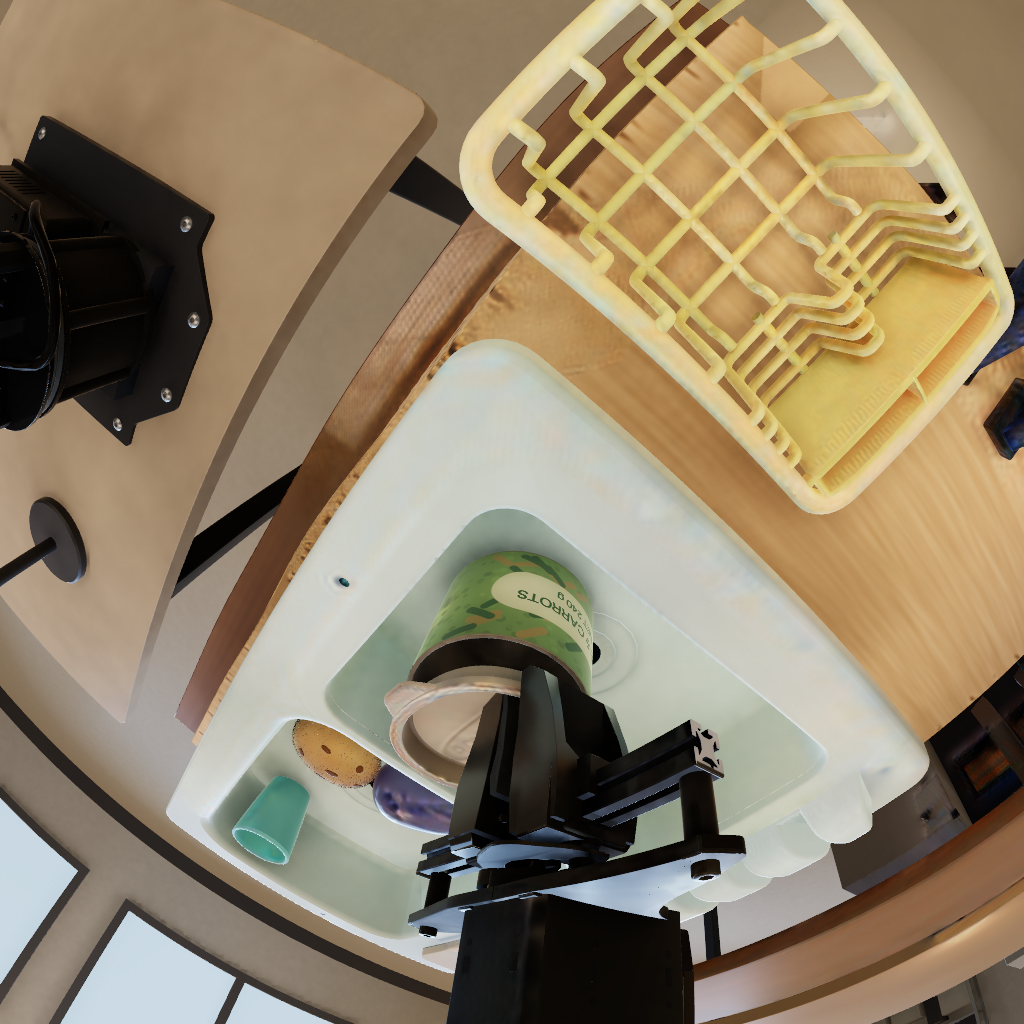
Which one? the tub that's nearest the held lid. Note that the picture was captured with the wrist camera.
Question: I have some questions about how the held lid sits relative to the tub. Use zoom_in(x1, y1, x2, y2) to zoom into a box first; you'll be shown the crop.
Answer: zoom_in(350, 490, 690, 830)
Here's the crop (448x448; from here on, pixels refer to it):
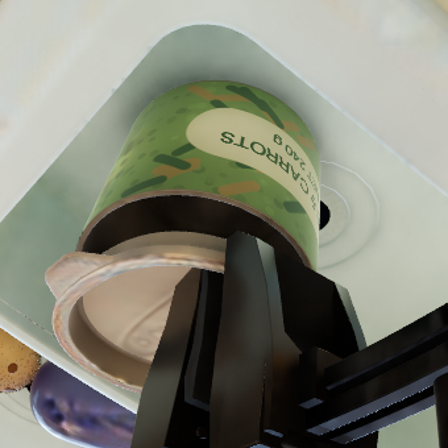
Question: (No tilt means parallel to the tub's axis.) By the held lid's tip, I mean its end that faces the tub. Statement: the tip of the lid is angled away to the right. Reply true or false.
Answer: false
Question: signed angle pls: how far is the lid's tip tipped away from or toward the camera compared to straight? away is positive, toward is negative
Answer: -7°
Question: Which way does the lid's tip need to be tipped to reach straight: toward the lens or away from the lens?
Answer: Away from the lens, by 7°.
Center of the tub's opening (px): [192, 287]
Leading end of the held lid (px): [185, 307]
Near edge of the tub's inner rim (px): [214, 199]
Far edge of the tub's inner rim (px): [174, 357]
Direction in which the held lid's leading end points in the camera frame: [0.07, -0.52, 0.85]
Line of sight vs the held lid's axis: 55°
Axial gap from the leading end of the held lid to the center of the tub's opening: 7.1 mm
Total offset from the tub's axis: 0.5 mm
